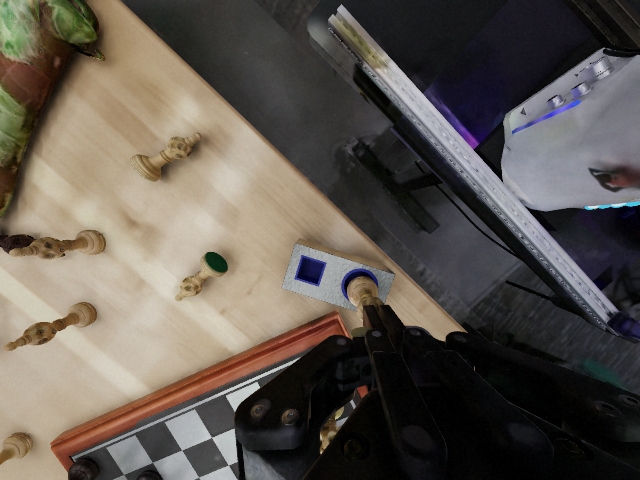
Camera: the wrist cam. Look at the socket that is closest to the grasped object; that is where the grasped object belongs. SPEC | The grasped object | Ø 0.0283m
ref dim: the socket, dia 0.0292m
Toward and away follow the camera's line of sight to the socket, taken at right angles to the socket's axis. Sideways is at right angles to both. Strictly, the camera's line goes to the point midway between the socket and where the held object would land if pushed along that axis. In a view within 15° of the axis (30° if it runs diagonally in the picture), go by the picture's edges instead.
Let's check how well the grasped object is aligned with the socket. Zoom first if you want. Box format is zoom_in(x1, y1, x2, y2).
zoom_in(310, 240, 410, 340)
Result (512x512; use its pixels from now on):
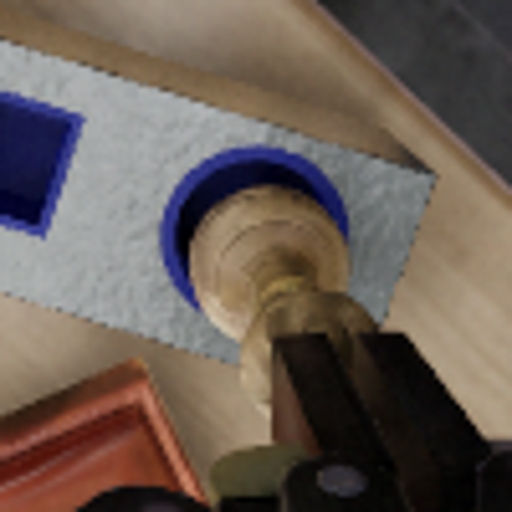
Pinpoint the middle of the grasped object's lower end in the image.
[265, 258]
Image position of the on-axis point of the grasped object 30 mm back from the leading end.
[298, 326]
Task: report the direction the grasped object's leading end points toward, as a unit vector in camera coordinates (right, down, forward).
[0.01, -0.14, 0.99]
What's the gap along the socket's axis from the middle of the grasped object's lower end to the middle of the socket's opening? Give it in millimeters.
Can't tell exactly at this size: probably 0 to 17 mm. A closer look would settle it.
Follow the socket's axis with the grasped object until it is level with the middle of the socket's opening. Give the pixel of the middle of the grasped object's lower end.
[264, 255]
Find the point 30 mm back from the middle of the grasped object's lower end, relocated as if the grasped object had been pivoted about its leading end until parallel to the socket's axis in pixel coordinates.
[296, 323]
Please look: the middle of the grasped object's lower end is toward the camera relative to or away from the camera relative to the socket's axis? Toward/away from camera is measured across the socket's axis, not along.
away
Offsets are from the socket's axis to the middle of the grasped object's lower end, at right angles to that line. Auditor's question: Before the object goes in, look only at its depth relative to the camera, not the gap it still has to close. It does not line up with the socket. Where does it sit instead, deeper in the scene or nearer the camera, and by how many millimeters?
Deeper in the scene, 4.0 mm
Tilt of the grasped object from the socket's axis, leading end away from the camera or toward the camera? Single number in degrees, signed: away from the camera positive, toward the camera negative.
-1
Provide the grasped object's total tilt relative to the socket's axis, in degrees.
1°
